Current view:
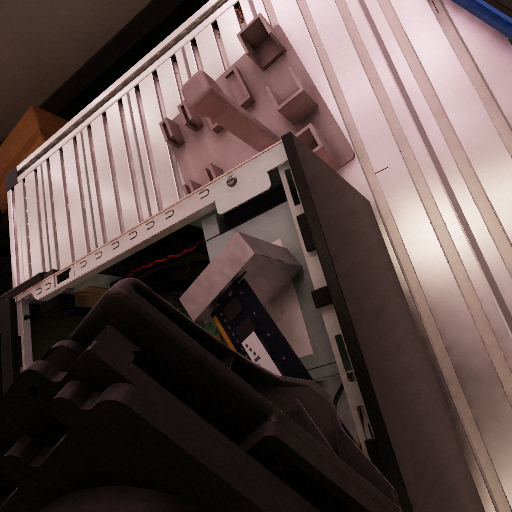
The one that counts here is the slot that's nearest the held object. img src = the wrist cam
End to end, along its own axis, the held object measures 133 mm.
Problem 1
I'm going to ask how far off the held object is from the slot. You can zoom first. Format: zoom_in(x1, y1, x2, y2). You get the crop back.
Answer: zoom_in(190, 250, 340, 400)
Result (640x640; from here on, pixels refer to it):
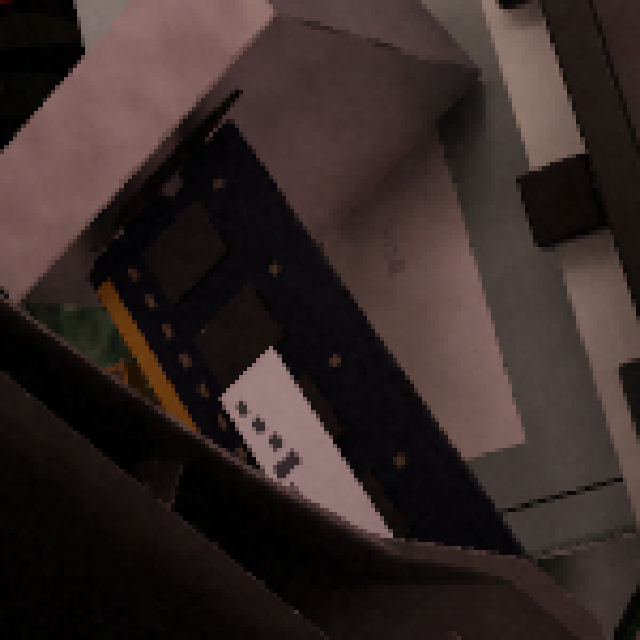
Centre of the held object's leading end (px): (157, 198)
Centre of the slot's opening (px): (165, 172)
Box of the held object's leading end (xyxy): [84, 119, 233, 273]
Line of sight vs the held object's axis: 60°
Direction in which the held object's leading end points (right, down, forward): [-0.50, -0.68, 0.53]
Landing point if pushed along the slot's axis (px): (152, 190)
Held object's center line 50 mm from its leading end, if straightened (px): (374, 505)

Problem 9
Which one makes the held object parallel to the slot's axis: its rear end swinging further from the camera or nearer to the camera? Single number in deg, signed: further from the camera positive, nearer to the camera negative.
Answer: 3

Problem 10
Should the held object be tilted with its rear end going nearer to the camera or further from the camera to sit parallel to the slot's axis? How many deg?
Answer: Further, 3°

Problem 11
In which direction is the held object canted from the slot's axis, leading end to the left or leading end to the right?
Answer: Right

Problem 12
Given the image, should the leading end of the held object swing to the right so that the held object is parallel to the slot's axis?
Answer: No

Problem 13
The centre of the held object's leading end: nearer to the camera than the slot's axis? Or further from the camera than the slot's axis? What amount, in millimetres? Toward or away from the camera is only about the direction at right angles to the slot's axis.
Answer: Further, 2.2 mm

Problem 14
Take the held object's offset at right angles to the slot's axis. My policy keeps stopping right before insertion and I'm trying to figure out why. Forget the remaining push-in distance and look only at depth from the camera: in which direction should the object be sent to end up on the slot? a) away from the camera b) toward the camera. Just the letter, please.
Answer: b
